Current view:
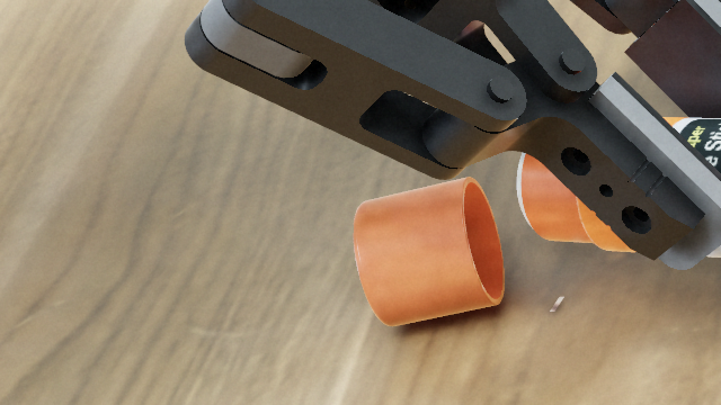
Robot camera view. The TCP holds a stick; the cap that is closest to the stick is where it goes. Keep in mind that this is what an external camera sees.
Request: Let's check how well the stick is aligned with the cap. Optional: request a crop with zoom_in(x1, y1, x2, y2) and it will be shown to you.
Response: zoom_in(330, 0, 700, 370)
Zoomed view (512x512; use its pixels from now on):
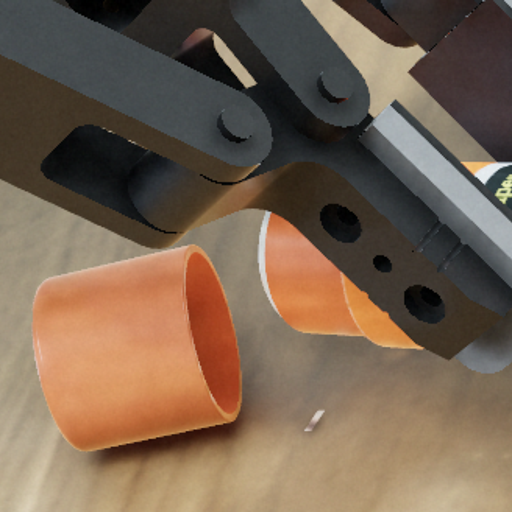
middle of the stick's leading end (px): [298, 249]
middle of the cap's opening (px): [213, 332]
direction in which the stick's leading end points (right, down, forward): [-0.78, -0.04, 0.62]
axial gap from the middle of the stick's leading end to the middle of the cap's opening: 15.3 mm
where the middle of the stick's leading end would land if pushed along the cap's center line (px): [202, 271]
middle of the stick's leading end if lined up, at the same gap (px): [310, 311]

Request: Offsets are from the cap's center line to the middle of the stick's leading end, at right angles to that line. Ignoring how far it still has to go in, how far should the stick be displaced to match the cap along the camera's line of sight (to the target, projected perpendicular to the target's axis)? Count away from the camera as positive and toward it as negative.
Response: -1.6 mm

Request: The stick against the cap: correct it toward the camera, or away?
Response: toward the camera

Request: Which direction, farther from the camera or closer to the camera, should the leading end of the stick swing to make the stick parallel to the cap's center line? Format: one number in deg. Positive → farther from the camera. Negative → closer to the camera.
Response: -23

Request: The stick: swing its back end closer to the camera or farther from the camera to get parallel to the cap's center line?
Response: farther

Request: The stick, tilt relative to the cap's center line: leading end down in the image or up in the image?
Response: up

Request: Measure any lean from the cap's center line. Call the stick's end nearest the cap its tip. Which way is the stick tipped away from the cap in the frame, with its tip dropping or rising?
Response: rising
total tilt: 26°
